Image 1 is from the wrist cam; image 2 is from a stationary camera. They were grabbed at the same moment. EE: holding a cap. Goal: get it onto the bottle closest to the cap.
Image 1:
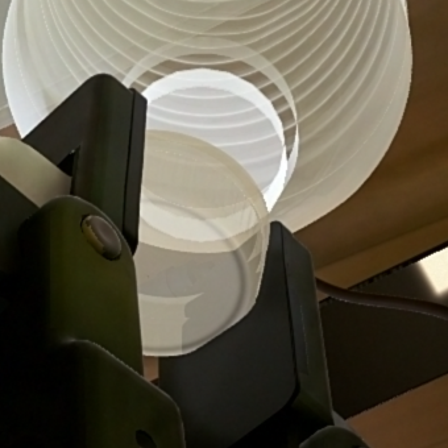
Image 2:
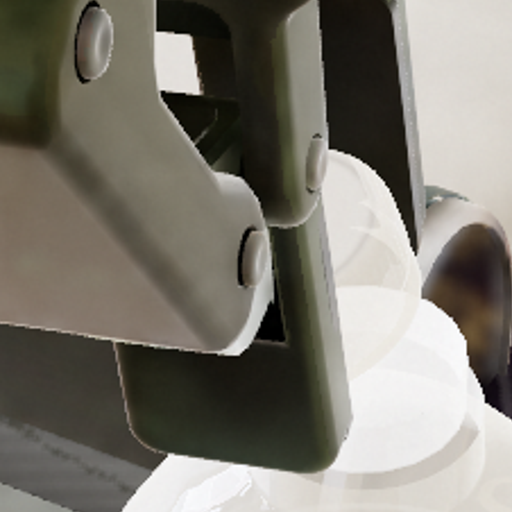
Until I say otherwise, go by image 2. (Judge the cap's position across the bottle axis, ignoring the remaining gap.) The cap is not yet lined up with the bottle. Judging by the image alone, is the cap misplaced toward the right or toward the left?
Toward the left
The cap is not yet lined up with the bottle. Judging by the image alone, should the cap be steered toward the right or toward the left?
Toward the right
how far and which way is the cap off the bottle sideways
7.3 mm left
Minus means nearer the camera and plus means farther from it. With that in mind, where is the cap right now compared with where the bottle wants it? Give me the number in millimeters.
+1.9 mm
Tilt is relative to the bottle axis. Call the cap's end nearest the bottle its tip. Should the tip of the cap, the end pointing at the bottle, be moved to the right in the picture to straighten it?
No
